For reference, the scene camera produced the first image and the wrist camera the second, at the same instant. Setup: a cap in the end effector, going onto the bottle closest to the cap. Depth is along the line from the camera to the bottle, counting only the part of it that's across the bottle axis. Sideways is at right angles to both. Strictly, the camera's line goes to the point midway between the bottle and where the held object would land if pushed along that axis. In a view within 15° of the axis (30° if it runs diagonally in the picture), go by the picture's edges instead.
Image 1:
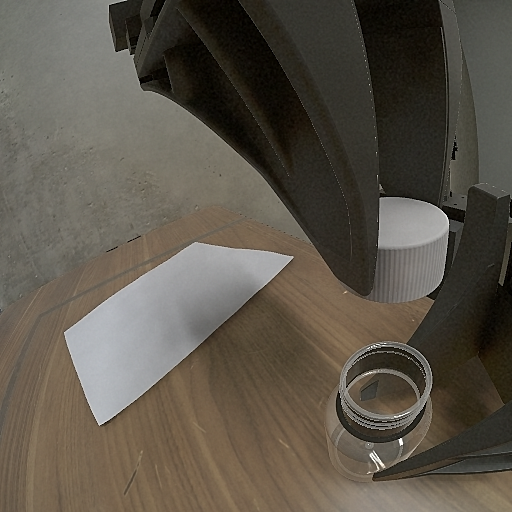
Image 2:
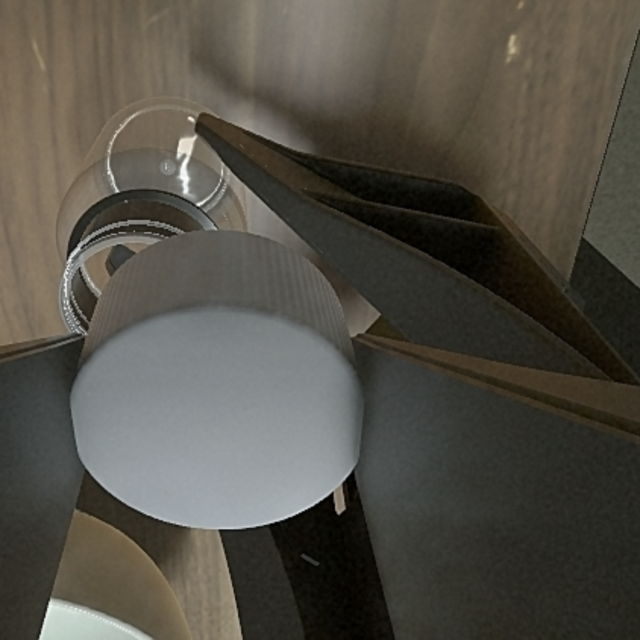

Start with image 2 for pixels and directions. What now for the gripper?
Move the cap 15 mm left and 17 mm to the far side. Then slide it straight on.
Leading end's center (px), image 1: (392, 267)
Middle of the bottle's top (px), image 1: (387, 376)
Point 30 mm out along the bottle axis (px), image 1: (397, 311)
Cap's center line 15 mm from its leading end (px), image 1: (392, 225)
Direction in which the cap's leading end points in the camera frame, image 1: [0.25, 0.86, 0.45]
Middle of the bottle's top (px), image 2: (138, 307)
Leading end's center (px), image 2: (223, 340)
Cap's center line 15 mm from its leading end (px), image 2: (223, 415)
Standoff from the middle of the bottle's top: 29 mm
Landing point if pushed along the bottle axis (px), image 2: (222, 243)
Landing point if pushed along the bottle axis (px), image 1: (387, 329)
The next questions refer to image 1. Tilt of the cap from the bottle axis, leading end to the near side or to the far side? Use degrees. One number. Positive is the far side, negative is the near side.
0.4
